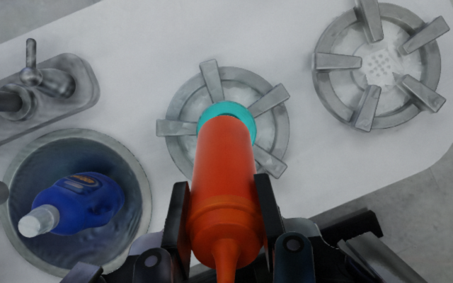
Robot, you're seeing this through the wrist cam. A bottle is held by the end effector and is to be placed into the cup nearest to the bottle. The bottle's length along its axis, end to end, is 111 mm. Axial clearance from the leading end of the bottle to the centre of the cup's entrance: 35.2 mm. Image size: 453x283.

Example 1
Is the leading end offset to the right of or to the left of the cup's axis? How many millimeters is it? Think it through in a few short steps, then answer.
Leading end at [224, 138], cup at [226, 131]
Gap along the axis ≈ 35.2 mm
Pushed straight in, it lands at [224, 137]
Its miss has a component of 2.3 px to the left
Scale that way ≈ 1.25 px/mm
Offset = 2.3 / 1.25 = 1.8 mm
=> Left, 1.8 mm
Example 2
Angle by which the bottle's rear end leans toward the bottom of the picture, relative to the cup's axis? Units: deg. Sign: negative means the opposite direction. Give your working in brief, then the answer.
Leading end at [224, 138]
50 mm back along its center line: [225, 183]
If it were straight, that would be at [223, 141]
The difference has a component of 43.8 px toward the bottom of the picture
At about 1.91 px/mm, that's 43.8 / 1.91 = 22.9 mm
Its rear end leans asin(22.9 / 50) = 27° that way, so its leading end points toward the top of the picture
=> 27
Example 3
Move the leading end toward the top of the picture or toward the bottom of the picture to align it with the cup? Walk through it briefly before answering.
Leading end at [224, 138], cup at [226, 131]
Gap along the axis ≈ 35.2 mm
Pushed straight in, it lands at [224, 137]
Its miss has a component of 6.3 px toward the bottom of the picture
Scale that way ≈ 1.25 px/mm
Offset = 6.3 / 1.25 = 5.0 mm
=> Up
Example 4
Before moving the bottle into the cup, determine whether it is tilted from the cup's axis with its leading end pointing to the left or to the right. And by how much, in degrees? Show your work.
Leading end at [224, 138]
50 mm back along its center line: [225, 183]
If it were straight, that would be at [223, 141]
The difference has a component of 1.6 px to the right
At about 1.92 px/mm, that's 1.6 / 1.92 = 0.8 mm
Its rear end leans asin(0.8 / 50) = 1° that way, so its leading end points to the left
=> Left, 1°
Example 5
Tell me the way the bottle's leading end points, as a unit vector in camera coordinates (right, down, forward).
[-0.02, -0.49, 0.87]
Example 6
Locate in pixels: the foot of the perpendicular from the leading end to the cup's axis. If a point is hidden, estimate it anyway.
[226, 131]
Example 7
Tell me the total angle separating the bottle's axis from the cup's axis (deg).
27°
